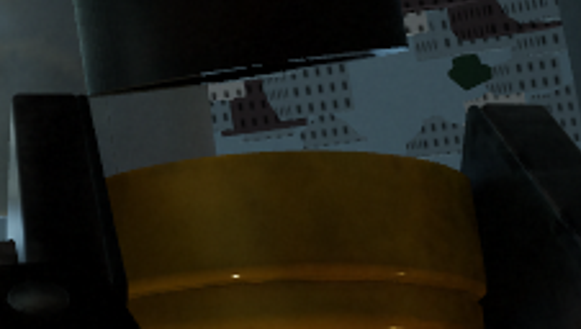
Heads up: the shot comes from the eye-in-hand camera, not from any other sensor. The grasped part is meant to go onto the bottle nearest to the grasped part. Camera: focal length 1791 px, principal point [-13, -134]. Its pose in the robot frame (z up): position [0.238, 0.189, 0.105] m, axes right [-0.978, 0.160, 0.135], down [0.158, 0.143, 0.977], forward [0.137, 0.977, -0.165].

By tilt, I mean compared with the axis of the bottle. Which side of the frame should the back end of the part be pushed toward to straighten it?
Right
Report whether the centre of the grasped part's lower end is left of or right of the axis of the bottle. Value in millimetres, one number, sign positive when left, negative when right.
+0.6
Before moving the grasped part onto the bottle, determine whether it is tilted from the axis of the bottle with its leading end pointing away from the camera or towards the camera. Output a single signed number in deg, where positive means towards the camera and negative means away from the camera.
-15.1
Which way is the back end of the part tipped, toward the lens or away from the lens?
Toward the lens
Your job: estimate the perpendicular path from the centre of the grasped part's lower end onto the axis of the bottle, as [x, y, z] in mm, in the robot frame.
[-0.6, 0.2, 0.0]
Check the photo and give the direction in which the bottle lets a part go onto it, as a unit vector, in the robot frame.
[0.00, 0.00, -1.00]
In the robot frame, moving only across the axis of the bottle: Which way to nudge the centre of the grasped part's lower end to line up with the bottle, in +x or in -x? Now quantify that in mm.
0.6 mm -x
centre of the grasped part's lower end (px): [261, 204]
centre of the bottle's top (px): [246, 74]
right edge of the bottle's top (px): [410, 50]
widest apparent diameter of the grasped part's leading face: 418 px
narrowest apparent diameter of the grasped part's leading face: 94 px
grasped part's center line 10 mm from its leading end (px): [270, 308]
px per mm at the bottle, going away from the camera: 0.3
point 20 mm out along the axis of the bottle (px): [279, 281]
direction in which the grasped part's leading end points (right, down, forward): [-0.02, -0.91, 0.41]
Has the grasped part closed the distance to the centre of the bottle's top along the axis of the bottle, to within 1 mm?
no
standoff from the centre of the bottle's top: 12.6 mm
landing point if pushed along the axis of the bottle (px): [241, 74]
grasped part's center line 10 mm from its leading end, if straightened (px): [278, 309]
